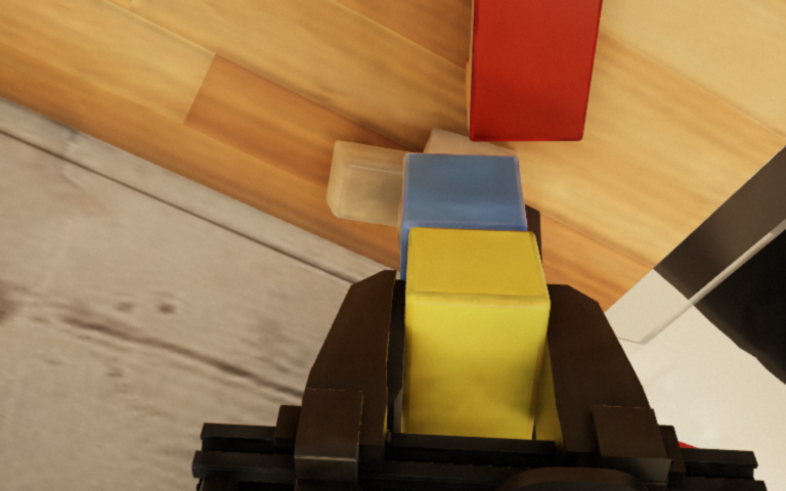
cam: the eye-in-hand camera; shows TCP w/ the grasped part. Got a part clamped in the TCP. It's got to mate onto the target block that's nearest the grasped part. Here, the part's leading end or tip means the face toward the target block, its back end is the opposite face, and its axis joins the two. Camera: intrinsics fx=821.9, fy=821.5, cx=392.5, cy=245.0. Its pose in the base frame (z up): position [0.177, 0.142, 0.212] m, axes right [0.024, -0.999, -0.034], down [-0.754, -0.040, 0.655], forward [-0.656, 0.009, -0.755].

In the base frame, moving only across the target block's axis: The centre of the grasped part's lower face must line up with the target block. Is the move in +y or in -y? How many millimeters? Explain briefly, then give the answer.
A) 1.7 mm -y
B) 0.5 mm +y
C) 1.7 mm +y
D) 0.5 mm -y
Move right ≈ -1.7 mm, along [0.10, -0.99, 0.00]
Move away from the camera ≈ 0.2 mm, along [-0.99, -0.10, 0.00]
y: -1.7 × -0.99 + 0.2 × -0.1 = 1.7 mm
Answer: C

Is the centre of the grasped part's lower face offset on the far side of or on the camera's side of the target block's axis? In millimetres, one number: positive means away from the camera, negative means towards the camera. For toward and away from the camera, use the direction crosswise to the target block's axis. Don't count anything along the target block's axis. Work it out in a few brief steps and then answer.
Leading end at [463, 334], target block at [456, 319]
Gap along the axis ≈ 5.5 mm
Pushed straight on, it lands at [463, 318]
Its miss has a component of 0.6 px towards the camera
Scale that way ≈ 2.84 px/mm
Offset = 0.6 / 2.84 = 0.2 mm
Answer: -0.2

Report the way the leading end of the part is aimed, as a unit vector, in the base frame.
[-0.18, -0.01, -0.98]

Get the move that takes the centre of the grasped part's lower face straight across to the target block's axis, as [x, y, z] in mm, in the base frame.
[-0.4, 1.6, 0.0]

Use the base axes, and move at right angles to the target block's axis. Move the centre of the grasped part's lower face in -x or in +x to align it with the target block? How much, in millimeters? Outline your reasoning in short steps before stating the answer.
Move right ≈ -1.7 mm, along [0.10, -0.99, 0.00]
Move away from the camera ≈ 0.2 mm, along [-0.99, -0.10, 0.00]
x: -1.7 × 0.1 + 0.2 × -0.99 = -0.4 mm
Answer: 0.4 mm -x

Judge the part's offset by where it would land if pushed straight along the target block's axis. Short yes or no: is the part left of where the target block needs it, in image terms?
No

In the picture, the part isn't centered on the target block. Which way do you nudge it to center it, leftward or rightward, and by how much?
Leftward, 1.7 mm

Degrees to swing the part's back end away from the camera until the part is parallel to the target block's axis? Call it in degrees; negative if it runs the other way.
11

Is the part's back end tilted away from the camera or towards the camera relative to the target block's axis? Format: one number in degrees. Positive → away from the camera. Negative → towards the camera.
-11

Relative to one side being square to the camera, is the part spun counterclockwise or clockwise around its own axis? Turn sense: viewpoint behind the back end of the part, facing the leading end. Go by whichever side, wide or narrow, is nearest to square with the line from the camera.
Clockwise
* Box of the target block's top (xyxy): [394, 223, 530, 398]
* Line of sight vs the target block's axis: 46 degrees
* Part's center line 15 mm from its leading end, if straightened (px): [465, 383]
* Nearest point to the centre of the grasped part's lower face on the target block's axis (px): [456, 335]
